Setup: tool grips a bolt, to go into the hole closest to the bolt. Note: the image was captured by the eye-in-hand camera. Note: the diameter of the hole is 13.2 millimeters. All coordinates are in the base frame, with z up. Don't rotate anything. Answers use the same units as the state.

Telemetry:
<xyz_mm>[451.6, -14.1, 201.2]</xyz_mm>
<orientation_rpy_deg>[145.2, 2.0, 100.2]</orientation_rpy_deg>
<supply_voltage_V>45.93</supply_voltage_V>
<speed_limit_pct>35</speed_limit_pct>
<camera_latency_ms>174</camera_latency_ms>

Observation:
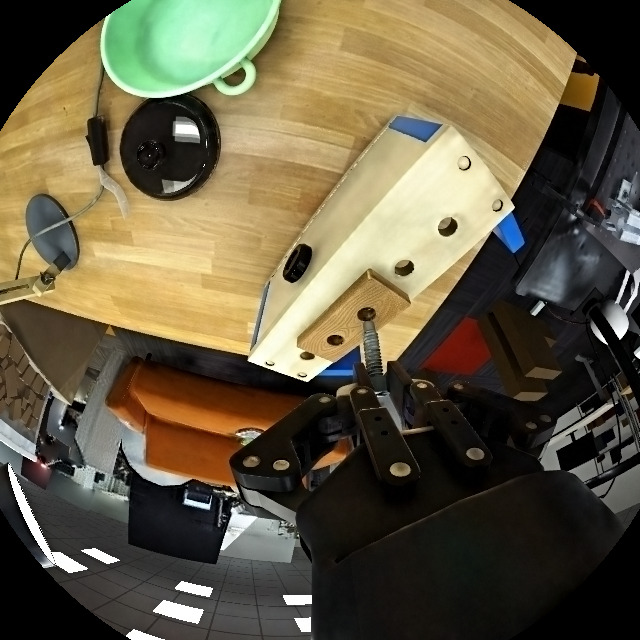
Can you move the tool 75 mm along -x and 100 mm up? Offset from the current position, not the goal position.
[-75.0, 0.0, 100.0]
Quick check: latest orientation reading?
[145.2, 2.0, 100.2]
